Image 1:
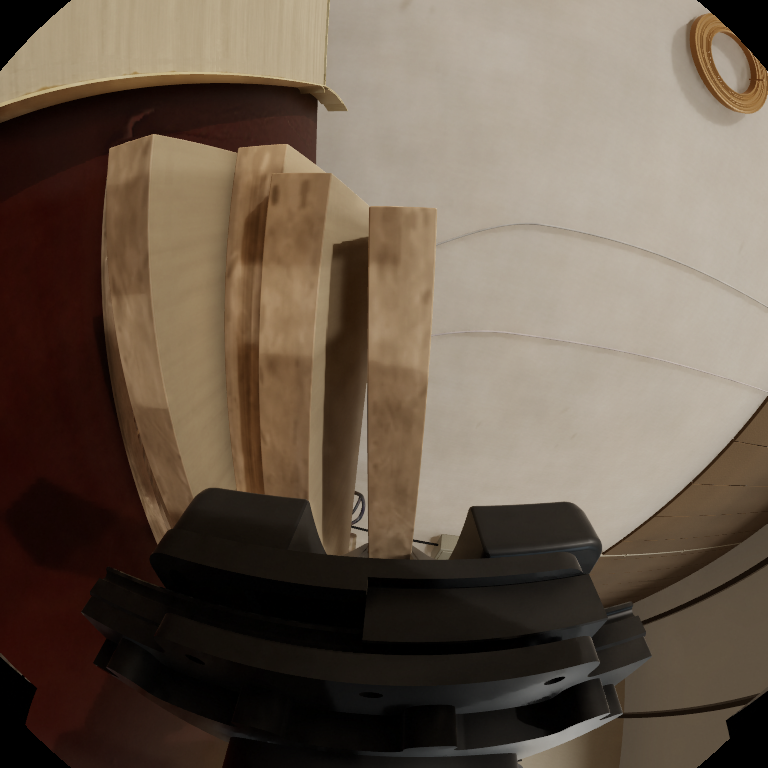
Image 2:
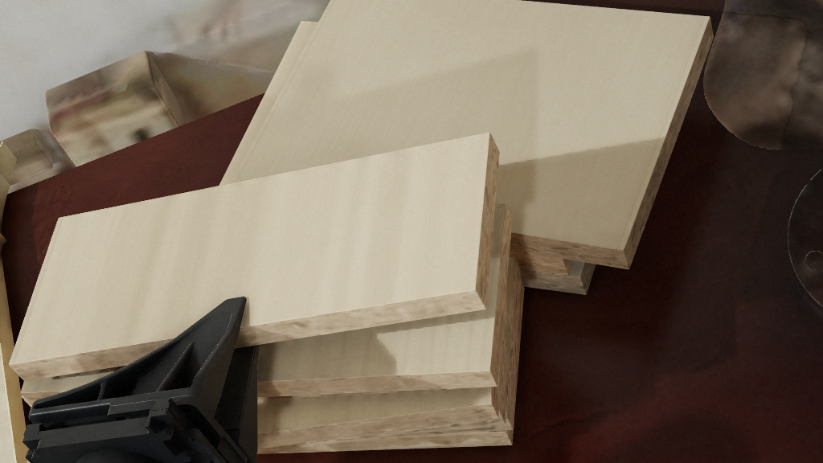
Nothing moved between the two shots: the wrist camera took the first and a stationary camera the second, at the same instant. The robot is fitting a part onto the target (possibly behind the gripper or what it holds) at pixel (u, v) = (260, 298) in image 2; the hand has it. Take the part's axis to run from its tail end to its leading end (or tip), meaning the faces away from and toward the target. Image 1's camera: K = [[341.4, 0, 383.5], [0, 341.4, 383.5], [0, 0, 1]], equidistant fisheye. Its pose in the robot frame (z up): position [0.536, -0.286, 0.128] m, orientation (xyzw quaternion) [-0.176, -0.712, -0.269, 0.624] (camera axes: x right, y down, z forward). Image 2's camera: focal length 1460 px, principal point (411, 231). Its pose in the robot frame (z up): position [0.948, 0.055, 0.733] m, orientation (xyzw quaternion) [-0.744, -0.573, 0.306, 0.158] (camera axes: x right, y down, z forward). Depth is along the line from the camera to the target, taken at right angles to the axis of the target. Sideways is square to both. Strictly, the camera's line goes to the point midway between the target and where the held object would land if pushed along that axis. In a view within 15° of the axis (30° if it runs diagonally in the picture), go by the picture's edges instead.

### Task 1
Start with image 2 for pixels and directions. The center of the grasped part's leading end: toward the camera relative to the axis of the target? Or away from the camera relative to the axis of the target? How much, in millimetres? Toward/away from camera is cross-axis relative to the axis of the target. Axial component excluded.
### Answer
3 mm away
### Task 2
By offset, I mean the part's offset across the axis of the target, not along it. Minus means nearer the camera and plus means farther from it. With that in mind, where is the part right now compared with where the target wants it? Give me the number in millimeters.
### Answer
+3 mm
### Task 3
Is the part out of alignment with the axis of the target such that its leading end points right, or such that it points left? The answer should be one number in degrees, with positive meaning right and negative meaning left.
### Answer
2
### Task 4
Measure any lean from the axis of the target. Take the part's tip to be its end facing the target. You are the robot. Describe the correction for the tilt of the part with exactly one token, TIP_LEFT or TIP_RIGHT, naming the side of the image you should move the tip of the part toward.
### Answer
TIP_LEFT
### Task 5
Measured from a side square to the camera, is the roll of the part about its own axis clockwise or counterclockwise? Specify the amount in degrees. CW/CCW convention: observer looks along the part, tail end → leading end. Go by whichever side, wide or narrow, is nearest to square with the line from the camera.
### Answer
36° clockwise
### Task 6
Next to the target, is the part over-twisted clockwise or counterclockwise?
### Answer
counterclockwise
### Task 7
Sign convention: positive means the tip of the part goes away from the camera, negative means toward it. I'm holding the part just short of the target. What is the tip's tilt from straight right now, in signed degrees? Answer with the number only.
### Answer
-7
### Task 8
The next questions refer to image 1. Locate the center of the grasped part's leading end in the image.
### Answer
(378, 499)
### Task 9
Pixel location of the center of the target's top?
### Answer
(340, 493)
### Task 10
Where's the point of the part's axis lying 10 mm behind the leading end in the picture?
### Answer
(396, 500)
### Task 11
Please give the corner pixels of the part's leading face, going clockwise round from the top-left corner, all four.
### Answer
(368, 205), (389, 229), (381, 568), (371, 677)
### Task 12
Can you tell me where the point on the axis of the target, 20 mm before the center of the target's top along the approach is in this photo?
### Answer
(377, 500)
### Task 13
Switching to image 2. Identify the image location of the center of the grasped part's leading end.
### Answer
(258, 268)
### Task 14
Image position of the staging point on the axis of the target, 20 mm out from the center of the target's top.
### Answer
(247, 279)
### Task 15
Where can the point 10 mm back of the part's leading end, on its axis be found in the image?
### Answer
(250, 257)
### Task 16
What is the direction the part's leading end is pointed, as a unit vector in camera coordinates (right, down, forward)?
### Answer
[0.36, 0.63, 0.69]
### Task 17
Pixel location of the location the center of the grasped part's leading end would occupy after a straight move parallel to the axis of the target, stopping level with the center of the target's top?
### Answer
(271, 288)
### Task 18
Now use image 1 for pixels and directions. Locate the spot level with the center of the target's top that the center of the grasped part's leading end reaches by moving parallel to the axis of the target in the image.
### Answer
(342, 493)
